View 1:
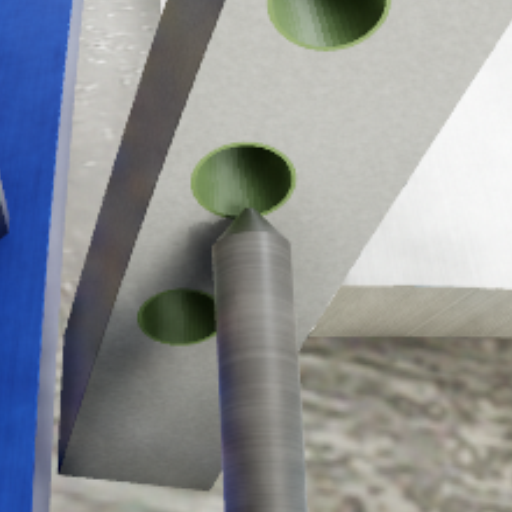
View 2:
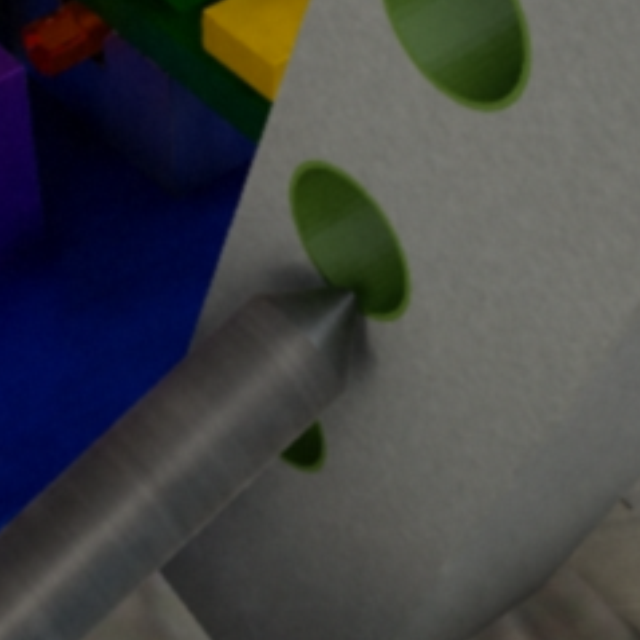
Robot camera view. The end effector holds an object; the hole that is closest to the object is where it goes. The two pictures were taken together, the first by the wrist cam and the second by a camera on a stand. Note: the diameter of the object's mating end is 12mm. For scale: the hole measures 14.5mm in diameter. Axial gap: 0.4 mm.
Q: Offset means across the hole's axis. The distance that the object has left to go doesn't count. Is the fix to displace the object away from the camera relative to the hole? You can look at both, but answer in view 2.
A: No

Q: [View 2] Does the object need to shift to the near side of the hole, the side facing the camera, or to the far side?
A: near

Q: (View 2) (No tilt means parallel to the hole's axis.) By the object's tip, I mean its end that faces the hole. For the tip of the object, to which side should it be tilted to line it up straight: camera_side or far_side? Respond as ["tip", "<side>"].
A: ["tip", "far_side"]

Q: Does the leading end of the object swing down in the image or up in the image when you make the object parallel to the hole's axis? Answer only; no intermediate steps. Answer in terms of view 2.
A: down

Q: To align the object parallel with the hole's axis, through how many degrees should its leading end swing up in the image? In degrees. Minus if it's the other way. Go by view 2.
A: -11
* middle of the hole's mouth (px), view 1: (243,182)
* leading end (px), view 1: (249,210)
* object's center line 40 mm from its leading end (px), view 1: (263,463)
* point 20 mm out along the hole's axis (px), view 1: (254,278)
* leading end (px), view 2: (350,293)
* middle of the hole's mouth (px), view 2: (348,241)
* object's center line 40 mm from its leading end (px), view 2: (23,602)
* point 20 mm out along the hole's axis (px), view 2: (167,352)
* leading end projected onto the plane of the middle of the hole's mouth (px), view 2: (354,291)
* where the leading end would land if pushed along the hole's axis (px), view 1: (249,208)
